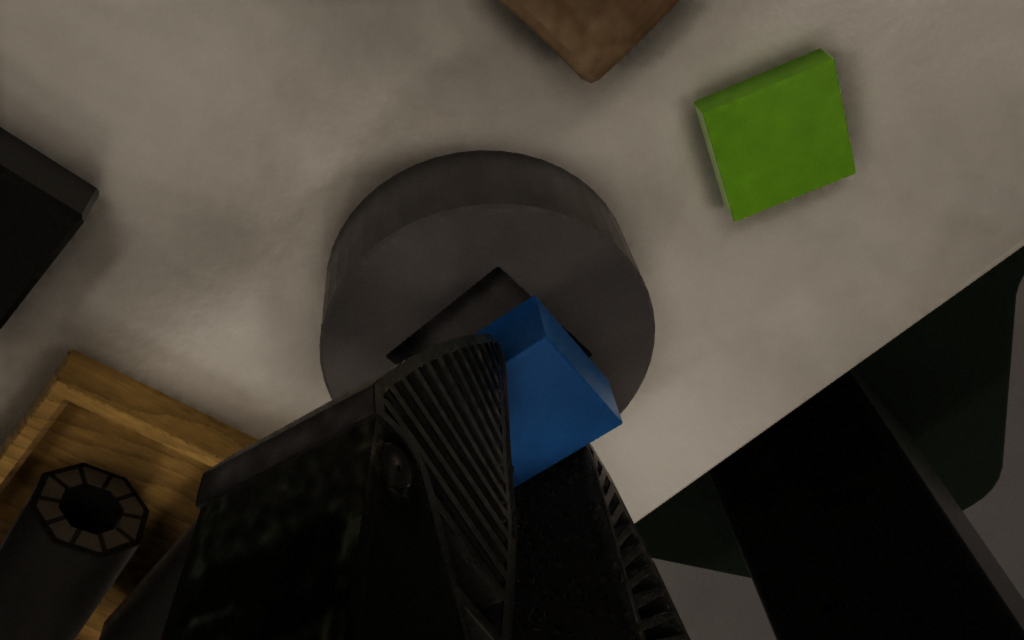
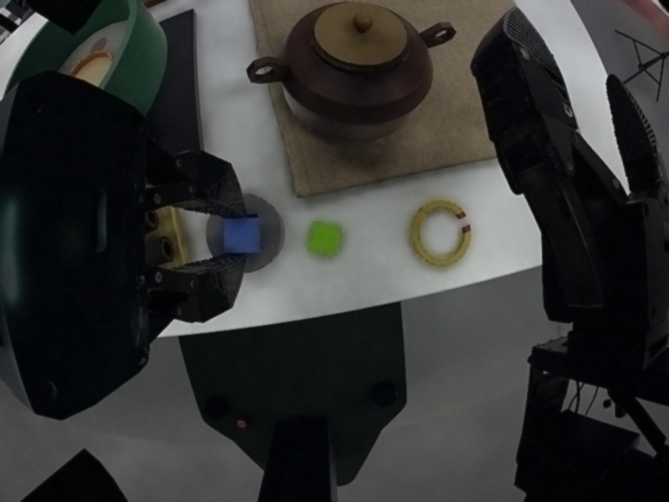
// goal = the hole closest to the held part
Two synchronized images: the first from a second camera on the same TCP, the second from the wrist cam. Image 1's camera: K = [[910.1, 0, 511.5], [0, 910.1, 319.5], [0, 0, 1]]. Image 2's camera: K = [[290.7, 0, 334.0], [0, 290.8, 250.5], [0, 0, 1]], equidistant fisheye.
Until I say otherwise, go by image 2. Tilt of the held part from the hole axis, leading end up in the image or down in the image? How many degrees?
0.5° up
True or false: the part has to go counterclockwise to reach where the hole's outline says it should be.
True.
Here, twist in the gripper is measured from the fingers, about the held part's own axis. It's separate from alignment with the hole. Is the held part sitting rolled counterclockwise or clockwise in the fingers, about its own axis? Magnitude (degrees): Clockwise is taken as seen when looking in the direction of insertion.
0.7° counterclockwise
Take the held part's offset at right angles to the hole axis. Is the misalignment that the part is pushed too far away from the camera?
No
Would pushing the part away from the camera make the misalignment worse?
No
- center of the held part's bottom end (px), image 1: (516, 374)
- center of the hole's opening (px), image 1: (490, 355)
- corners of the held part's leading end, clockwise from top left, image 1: (420, 368), (534, 293), (608, 379), (500, 446)
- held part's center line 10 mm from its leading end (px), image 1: (524, 411)
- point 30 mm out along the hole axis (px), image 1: (509, 471)
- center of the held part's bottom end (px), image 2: (244, 235)
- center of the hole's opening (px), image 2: (242, 233)
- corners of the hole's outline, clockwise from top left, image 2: (223, 218), (257, 213), (261, 248), (227, 253)
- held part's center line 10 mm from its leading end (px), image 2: (240, 235)
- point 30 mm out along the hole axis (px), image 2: (230, 232)
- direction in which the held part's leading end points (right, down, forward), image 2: [-0.05, -0.06, 1.00]
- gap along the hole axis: 6.8 mm
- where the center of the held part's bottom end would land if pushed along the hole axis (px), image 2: (246, 235)
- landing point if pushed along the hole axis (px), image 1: (511, 351)
